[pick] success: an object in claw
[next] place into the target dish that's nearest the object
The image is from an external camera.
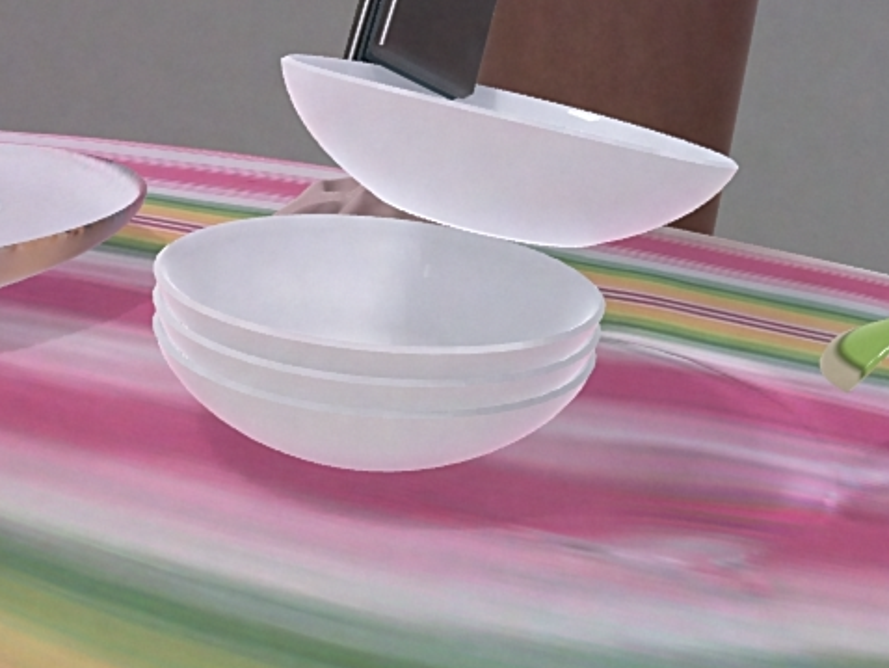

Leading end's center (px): (485, 212)
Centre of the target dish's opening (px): (381, 268)
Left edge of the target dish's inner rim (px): (174, 247)
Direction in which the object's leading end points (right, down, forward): [-0.25, 0.91, 0.32]
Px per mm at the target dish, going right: 5.8
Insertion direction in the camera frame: [-0.16, 0.92, 0.36]
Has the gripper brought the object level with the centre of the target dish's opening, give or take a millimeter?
No
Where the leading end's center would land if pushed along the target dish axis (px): (476, 276)
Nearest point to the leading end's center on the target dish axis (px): (388, 202)
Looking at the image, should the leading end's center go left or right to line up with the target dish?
Left
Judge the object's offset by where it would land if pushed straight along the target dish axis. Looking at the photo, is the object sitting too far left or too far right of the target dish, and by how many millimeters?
Too far right, 17 mm
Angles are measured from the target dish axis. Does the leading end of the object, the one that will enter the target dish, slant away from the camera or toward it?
toward
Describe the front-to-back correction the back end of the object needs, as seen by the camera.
Leaning toward the camera
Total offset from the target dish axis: 17 mm
